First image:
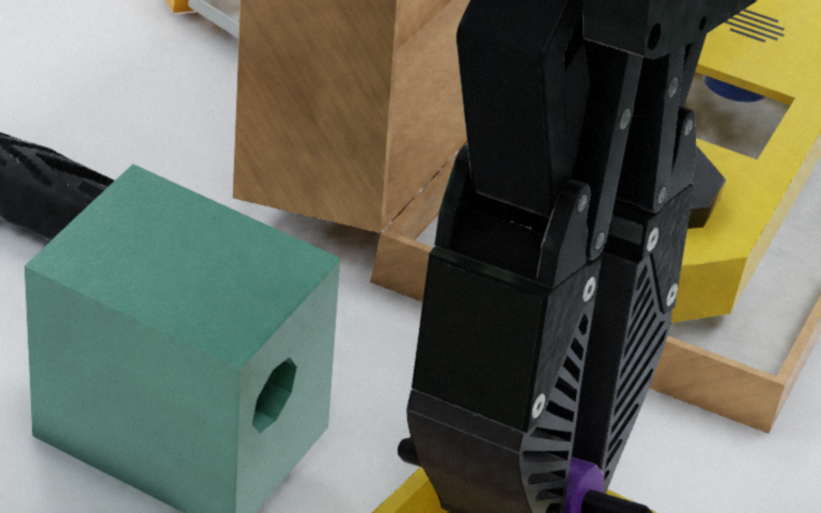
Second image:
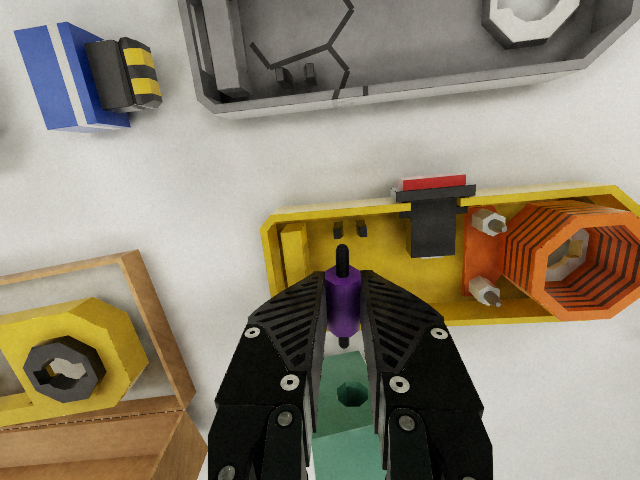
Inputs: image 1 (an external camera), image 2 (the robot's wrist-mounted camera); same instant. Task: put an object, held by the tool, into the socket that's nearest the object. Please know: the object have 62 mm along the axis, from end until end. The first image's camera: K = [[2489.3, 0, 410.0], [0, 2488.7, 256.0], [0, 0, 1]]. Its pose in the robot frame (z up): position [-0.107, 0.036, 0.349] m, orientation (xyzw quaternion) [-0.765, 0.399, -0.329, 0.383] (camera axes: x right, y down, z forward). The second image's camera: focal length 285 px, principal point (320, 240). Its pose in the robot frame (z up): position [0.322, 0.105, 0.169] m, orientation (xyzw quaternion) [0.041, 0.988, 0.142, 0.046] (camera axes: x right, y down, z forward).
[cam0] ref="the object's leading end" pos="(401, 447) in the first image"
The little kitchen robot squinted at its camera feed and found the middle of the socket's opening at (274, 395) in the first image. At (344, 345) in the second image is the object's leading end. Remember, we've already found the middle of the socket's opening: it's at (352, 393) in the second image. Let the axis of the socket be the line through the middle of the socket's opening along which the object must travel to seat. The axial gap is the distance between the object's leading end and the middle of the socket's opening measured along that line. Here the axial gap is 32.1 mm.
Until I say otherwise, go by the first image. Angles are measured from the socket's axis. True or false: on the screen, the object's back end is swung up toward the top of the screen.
True

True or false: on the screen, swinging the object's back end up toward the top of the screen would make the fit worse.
True

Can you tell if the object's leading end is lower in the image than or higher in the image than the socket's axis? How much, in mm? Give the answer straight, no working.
2 mm higher

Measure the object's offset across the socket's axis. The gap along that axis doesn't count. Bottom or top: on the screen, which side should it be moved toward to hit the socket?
bottom

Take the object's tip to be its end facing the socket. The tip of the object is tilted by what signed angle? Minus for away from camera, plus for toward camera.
-10°
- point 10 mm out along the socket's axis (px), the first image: (311, 413)
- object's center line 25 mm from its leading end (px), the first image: (498, 476)
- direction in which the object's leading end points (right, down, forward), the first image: [-0.86, -0.22, 0.47]
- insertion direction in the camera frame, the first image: [-0.86, -0.39, 0.32]
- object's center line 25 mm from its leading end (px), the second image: (343, 310)
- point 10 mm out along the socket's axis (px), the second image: (351, 379)
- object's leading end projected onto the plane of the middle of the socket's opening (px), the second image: (348, 394)
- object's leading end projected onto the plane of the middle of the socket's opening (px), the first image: (280, 389)
